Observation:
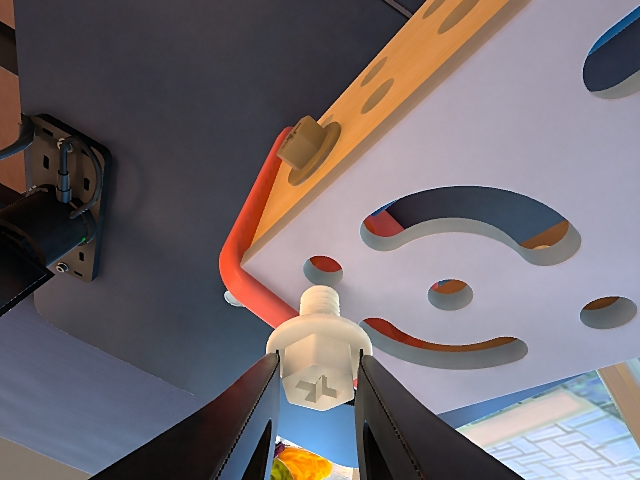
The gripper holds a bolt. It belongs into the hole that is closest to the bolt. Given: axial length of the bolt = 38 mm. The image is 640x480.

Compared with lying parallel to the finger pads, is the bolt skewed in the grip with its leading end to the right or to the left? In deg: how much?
0°
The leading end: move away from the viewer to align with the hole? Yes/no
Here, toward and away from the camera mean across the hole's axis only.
No
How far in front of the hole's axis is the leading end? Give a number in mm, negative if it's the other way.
-6.9
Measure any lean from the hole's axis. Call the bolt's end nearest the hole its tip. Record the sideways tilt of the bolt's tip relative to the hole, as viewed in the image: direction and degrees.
Left, 10°
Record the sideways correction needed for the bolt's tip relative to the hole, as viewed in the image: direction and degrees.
Right, 10°
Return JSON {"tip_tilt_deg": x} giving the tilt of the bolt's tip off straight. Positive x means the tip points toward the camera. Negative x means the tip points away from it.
{"tip_tilt_deg": -5}
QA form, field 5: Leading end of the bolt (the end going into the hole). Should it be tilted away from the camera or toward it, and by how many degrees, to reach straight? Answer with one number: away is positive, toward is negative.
-5°
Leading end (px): (321, 295)
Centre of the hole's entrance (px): (322, 272)
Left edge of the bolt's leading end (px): (304, 292)
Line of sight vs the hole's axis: 42°
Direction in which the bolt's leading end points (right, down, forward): [0.01, -0.54, 0.84]
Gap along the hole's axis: 5.5 mm
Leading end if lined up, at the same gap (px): (320, 281)
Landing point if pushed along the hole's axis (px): (323, 285)
